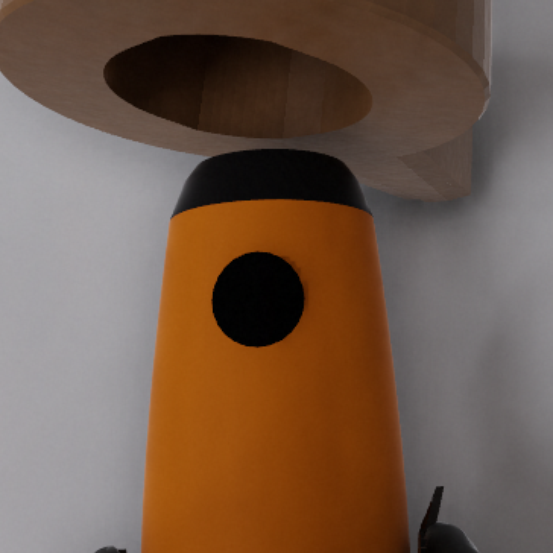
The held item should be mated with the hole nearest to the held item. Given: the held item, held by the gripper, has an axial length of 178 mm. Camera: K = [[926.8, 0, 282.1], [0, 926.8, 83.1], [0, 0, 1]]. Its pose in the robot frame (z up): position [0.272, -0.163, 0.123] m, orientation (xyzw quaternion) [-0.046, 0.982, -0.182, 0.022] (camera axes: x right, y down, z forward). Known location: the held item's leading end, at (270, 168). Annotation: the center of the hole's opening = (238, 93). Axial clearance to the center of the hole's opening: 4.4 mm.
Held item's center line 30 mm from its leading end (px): (274, 456)
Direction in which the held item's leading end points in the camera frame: [-0.02, -0.93, 0.36]
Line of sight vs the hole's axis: 70.1°
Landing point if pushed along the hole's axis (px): (274, 131)
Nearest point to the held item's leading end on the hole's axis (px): (233, 134)
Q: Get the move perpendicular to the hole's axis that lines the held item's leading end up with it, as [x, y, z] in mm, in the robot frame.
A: [3.4, 0.0, 11.3]
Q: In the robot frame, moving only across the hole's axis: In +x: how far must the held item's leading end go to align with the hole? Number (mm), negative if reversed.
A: 3.4
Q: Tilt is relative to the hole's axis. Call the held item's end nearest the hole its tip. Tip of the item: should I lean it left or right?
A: Right.
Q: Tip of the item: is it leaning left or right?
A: Left.
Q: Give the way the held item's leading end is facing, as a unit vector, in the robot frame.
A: [0.11, -0.99, 0.00]
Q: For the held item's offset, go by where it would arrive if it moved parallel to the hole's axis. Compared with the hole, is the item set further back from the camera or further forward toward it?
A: Further back
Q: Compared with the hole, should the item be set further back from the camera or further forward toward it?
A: Further forward
